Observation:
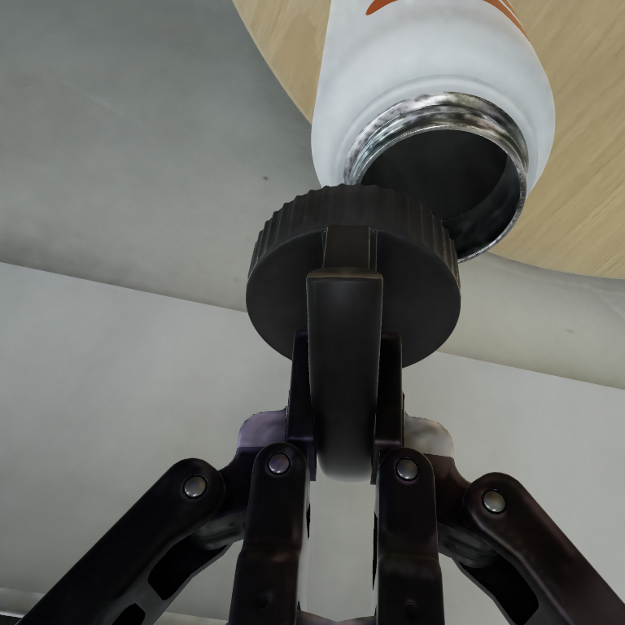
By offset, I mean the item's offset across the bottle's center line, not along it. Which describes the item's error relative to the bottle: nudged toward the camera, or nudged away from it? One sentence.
It's nudged away from the camera.
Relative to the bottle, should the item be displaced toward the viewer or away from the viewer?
Toward the viewer
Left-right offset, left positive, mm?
28.7 mm
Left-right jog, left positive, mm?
-28.7 mm
